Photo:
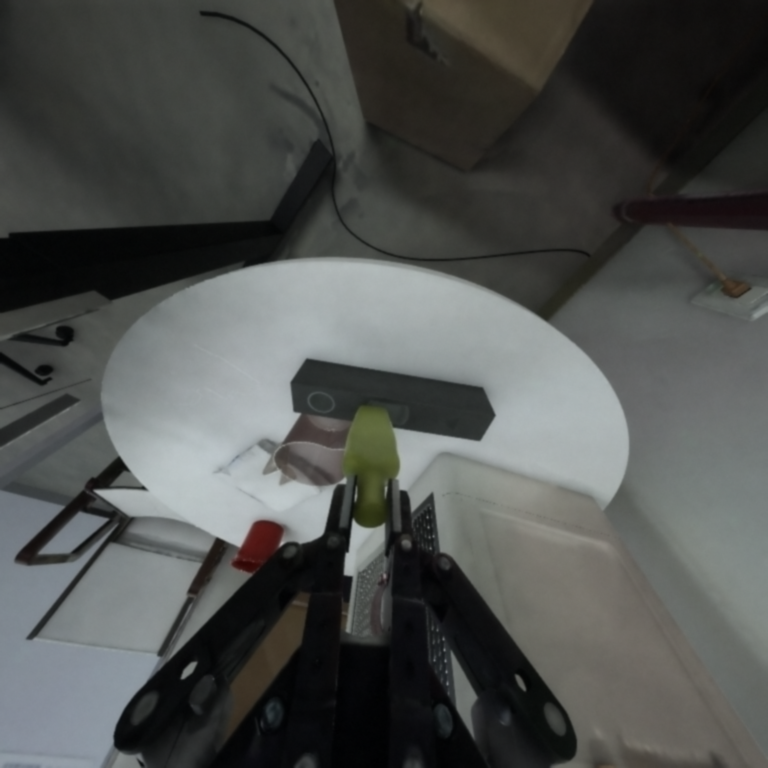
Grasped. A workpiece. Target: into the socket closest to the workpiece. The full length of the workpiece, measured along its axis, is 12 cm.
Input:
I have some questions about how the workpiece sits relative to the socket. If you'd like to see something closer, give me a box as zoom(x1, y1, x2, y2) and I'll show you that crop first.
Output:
zoom(250, 380, 500, 630)
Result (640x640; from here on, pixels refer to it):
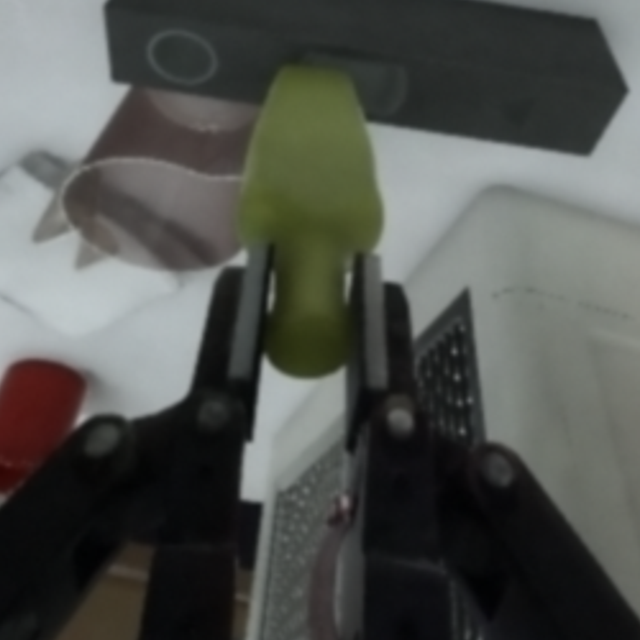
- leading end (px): (312, 91)
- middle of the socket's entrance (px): (350, 84)
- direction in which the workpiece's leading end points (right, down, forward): [-0.04, -0.36, 0.93]
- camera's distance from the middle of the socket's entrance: 25.4 cm
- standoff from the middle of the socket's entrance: 5.9 mm
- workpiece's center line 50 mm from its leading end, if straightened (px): (296, 192)
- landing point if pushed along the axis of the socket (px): (313, 81)

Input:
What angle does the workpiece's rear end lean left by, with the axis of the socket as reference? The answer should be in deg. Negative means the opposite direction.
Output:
-5

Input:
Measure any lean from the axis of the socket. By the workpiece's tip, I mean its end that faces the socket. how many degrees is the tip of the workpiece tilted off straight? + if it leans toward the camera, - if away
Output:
-16°
